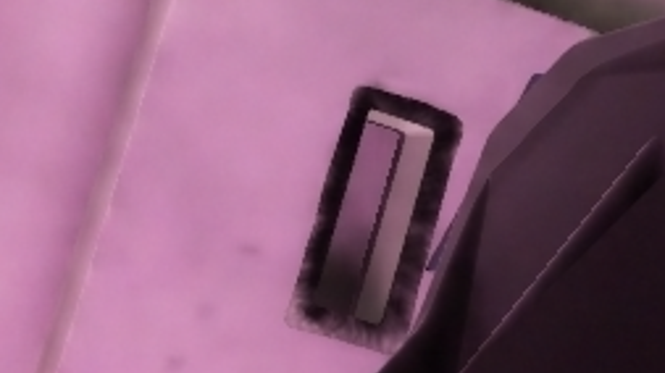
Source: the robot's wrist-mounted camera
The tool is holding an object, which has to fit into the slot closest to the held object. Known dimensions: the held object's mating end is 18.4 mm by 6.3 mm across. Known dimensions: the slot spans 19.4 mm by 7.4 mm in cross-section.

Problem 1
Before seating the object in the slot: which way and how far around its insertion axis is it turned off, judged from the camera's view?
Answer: clockwise 13°
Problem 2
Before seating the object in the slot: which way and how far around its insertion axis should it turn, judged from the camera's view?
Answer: counterclockwise 13°
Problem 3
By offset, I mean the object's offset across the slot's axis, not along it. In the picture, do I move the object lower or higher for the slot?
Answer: Move it lower in the picture.
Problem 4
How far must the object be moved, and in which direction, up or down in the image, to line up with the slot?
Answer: 2.7 mm down
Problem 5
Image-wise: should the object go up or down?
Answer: Down
